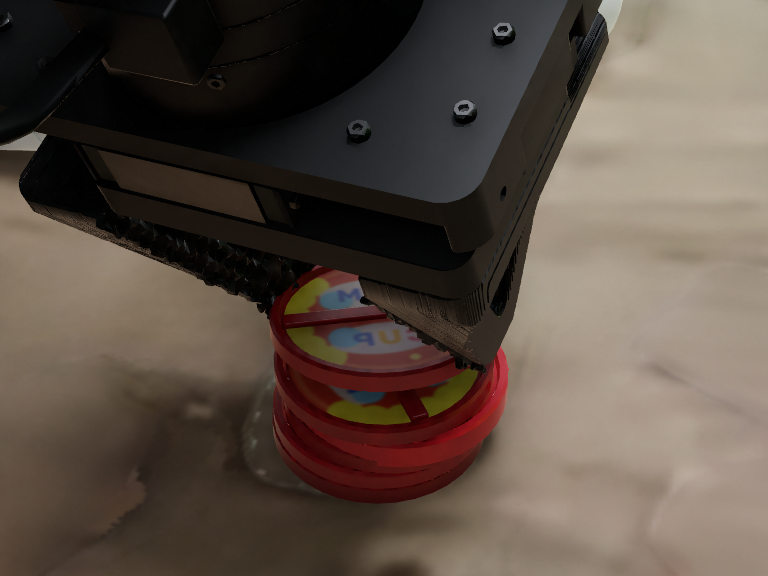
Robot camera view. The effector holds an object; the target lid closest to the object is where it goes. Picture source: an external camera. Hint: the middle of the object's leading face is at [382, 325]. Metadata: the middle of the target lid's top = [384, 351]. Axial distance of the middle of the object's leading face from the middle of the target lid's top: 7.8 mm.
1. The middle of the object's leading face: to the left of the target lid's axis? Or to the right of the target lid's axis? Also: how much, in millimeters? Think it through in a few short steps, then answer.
Bottom at [382, 325], target lid at [384, 351]
Gap along the axis ≈ 7.8 mm
Pushed straight on, it lands at [382, 351]
Its miss has a component of 1.4 px to the left
Scale that way ≈ 4.42 px/mm
Offset = 1.4 / 4.42 = 0.3 mm
Final answer: 0.3 mm left
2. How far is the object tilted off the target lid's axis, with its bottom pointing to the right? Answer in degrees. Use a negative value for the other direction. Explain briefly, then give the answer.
Bottom at [382, 325]
10 mm back along its center line: [381, 287]
If it were straight, that would be at [381, 290]
The difference has a component of 0.3 px to the left
At about 4.58 px/mm, that's 0.3 / 4.58 = 0.1 mm
Its tail end leans asin(0.1 / 10) = 1° that way, so its bottom points to the right
Final answer: 1
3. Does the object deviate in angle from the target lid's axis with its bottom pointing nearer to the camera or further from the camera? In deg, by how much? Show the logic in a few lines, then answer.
Bottom at [382, 325]
10 mm back along its center line: [381, 287]
If it were straight, that would be at [381, 290]
The difference has a component of 3.9 px further from the camera
At about 2.93 px/mm, that's 3.9 / 2.93 = 1.3 mm
Its tail end leans asin(1.3 / 10) = 7° that way, so its bottom points nearer to the camera
Final answer: 7° nearer
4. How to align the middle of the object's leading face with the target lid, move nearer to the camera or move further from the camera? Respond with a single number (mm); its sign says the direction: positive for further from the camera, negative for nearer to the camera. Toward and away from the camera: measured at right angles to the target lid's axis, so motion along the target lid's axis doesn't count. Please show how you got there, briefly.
Bottom at [382, 325], target lid at [384, 351]
Gap along the axis ≈ 7.8 mm
Pushed straight on, it lands at [382, 351]
Its miss has a component of 0.9 px further from the camera
Scale that way ≈ 2.98 px/mm
Offset = 0.9 / 2.98 = 0.3 mm
Final answer: -0.3
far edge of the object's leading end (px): [381, 267]
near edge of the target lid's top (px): [385, 432]
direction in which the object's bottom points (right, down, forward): [0.02, 0.85, 0.53]
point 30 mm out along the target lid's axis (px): [382, 247]
